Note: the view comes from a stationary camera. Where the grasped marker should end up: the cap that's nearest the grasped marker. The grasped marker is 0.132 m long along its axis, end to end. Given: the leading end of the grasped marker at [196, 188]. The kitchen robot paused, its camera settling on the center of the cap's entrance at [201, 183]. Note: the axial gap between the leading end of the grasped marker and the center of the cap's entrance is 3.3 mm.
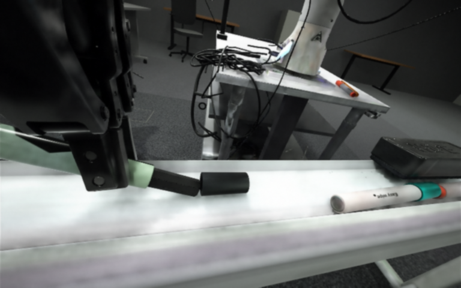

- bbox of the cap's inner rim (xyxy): [199, 174, 202, 193]
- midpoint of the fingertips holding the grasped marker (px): [116, 175]
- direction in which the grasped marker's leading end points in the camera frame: [0.83, 0.33, 0.46]
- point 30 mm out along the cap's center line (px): [161, 185]
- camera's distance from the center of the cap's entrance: 15.1 cm
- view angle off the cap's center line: 83°
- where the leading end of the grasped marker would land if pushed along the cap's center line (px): [200, 187]
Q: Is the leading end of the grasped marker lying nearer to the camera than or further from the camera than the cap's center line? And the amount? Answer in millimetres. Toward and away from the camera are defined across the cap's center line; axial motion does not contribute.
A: Unclear from this view: probably between 5 mm nearer and 21 mm further. A closer look or another angle would help.
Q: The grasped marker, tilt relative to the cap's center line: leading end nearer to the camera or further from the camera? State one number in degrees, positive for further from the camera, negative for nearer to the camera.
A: 16
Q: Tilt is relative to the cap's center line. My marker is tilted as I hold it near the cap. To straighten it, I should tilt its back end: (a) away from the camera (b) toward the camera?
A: a
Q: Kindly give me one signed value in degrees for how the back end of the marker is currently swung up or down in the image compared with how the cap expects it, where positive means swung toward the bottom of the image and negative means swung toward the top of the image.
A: -15°
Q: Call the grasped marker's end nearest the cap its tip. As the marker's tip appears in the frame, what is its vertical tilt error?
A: Tip tilted down
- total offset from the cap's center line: 3 mm
